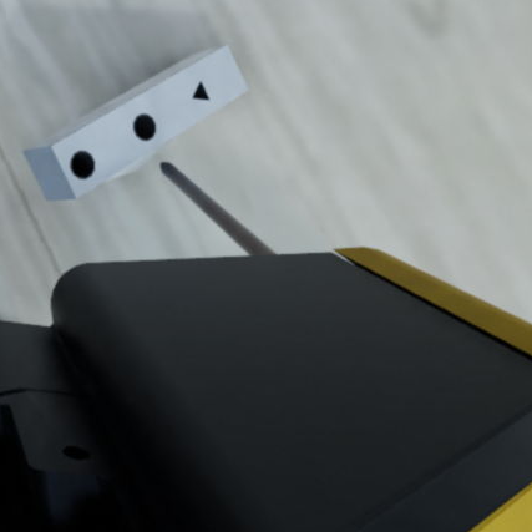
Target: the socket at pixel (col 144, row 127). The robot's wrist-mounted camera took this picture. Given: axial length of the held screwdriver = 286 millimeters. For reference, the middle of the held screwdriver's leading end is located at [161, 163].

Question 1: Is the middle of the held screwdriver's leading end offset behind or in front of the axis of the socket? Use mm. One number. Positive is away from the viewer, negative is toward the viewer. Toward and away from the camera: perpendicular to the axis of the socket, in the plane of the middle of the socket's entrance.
5

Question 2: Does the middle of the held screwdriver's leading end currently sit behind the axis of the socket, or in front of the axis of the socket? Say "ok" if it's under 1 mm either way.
behind

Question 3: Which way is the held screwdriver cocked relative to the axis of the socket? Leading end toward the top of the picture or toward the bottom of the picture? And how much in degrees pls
12° up

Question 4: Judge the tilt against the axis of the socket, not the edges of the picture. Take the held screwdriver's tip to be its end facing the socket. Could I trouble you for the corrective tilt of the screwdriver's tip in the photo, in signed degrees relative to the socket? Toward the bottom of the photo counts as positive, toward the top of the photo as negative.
+12°

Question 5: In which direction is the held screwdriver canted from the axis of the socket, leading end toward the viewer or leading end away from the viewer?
away

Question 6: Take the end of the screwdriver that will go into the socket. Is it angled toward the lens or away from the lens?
Away from the lens

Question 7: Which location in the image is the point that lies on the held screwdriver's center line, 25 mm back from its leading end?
[178, 178]

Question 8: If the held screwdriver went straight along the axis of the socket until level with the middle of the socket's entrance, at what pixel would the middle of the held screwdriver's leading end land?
[161, 164]

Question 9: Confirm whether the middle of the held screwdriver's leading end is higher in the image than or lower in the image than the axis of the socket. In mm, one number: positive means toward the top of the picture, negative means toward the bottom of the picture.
-15

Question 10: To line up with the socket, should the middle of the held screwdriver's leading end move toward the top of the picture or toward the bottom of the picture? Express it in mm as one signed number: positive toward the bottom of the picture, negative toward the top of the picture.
-15
